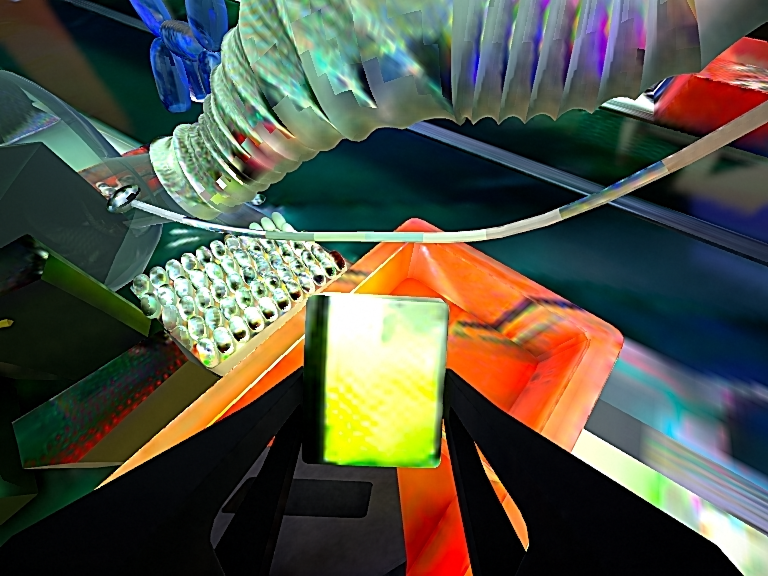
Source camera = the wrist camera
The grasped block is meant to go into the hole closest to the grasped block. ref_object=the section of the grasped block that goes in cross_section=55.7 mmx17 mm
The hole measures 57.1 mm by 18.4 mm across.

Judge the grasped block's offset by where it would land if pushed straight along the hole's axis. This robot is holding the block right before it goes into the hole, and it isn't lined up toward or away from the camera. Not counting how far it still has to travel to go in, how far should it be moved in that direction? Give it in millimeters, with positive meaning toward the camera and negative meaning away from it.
-3.5 mm

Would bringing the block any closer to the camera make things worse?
Yes

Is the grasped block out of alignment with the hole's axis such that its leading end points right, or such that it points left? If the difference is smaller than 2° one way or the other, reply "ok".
ok

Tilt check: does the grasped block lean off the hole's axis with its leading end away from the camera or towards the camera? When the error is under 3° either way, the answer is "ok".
ok
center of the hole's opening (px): (303, 495)
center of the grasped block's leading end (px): (374, 453)
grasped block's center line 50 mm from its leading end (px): (380, 332)
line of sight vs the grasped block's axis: 54.5°
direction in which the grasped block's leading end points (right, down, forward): [-0.06, 1.00, 0.07]
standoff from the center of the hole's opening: 20.1 mm
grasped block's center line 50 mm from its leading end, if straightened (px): (382, 331)
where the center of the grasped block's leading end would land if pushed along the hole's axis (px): (370, 500)
